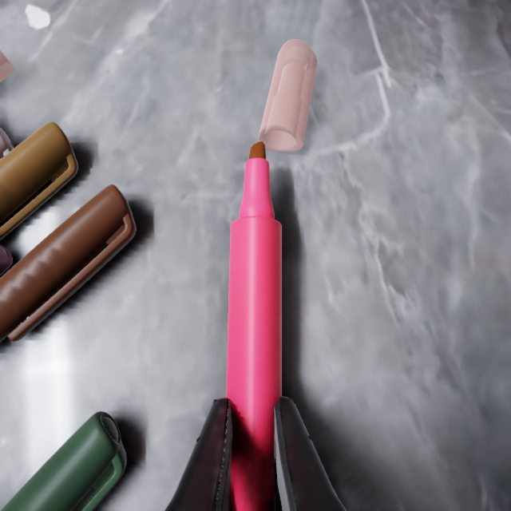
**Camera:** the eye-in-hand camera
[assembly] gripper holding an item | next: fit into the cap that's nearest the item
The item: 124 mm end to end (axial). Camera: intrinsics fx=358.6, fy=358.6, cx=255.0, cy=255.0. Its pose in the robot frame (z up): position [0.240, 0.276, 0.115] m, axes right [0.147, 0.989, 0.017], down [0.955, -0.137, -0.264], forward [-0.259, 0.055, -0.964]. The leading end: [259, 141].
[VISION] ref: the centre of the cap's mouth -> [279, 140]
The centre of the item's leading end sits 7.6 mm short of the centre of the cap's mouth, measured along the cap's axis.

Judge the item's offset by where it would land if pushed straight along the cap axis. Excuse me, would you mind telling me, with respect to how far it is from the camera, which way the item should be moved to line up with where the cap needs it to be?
Farther from the camera
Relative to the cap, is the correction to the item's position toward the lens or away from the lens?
Away from the lens
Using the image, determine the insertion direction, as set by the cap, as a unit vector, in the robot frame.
[-0.94, 0.34, 0.01]
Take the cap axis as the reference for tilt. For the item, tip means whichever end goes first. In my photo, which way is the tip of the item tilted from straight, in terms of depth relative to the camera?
Toward the camera
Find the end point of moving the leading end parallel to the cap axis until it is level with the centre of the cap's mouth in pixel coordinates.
[263, 120]
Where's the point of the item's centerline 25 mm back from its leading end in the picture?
[258, 218]
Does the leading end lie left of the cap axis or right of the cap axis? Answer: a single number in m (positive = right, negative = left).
-0.006
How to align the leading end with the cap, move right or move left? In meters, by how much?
0.006 m right
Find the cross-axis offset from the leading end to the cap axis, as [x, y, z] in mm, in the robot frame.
[1.9, 5.5, -9.4]
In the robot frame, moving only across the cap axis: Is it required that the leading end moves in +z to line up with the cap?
no
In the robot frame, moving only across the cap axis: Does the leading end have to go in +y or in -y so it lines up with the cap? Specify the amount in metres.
0.006 m +y
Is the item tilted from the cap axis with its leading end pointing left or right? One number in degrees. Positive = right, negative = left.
-10.9
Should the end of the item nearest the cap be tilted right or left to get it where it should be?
right
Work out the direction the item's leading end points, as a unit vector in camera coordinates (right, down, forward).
[0.01, -0.98, 0.18]
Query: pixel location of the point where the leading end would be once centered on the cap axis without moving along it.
[275, 160]
